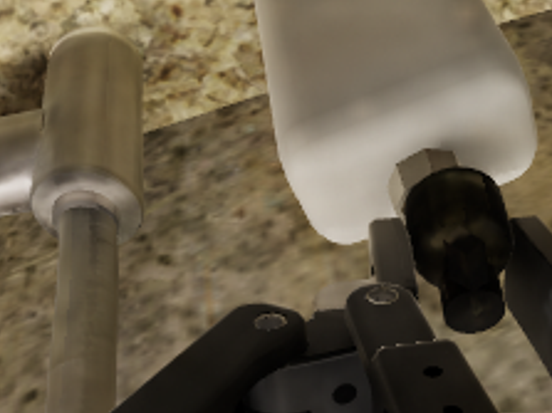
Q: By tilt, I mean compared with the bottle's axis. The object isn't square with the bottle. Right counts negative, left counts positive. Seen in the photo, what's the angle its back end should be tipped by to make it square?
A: -6°
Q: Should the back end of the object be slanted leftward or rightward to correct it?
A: It should be slanted rightward.
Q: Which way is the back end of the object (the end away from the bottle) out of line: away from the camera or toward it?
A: Toward it
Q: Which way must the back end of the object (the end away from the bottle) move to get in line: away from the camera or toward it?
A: Away from the camera
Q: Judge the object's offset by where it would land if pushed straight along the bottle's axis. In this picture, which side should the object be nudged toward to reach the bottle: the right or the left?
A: It should be nudged toward the left.
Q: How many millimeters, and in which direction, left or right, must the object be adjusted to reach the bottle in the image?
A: 4 mm, left
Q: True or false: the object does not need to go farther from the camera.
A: False
